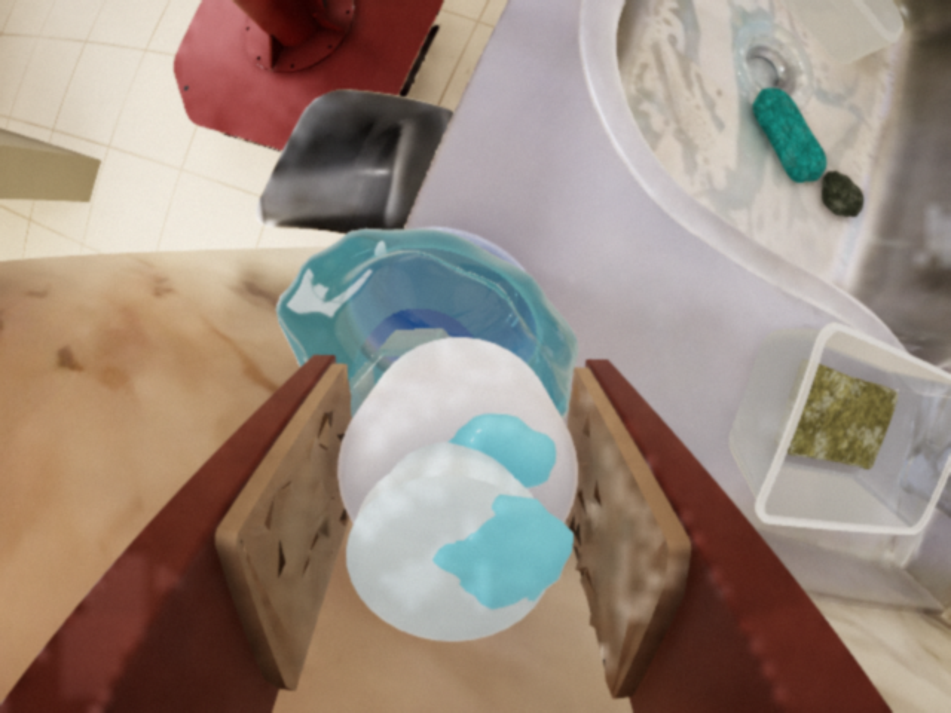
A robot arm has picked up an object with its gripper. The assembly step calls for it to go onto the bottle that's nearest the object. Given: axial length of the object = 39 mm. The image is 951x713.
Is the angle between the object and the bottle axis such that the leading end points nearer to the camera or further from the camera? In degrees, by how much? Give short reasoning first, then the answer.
If it were straight, the object would be seen about 22° from end-on
It's seen about 19° from end-on
Its rear end leans 22 - 19 = 3° nearer to the camera, so its leading end points further from the camera
Final answer: 3° further

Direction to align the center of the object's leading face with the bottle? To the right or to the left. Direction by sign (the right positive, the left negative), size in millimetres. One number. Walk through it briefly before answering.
Leading end at (459, 431), bottle at (410, 413)
Gap along the axis ≈ 7.0 mm
Pushed straight on, it lands at (460, 416)
Its miss has a component of 50.1 px to the right
Scale that way ≈ 5.63 px/mm
Offset = 50.1 / 5.63 = 8.9 mm
Final answer: -8.9
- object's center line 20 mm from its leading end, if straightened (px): (455, 488)
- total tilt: 2°
